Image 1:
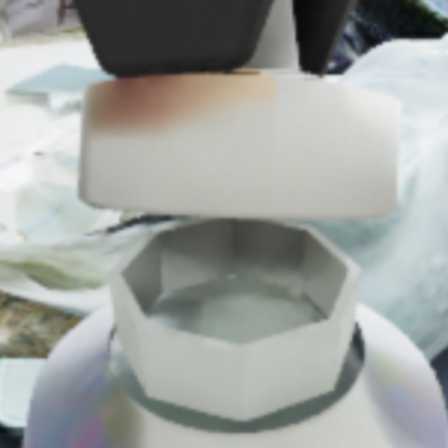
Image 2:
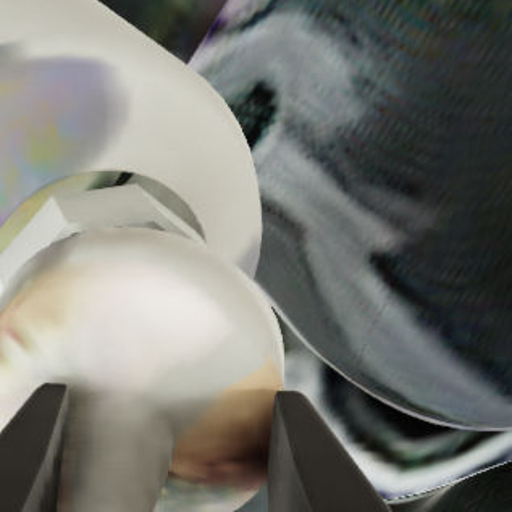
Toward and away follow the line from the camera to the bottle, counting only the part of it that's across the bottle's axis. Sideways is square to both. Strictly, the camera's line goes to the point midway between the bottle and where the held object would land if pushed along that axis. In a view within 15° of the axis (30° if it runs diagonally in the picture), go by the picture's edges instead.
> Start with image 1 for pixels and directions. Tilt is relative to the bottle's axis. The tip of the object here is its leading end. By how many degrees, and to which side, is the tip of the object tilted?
2° to the left
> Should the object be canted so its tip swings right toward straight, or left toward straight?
Right
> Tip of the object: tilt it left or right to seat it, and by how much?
Right by 2°
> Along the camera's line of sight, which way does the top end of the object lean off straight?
Away from the camera
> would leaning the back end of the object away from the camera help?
no
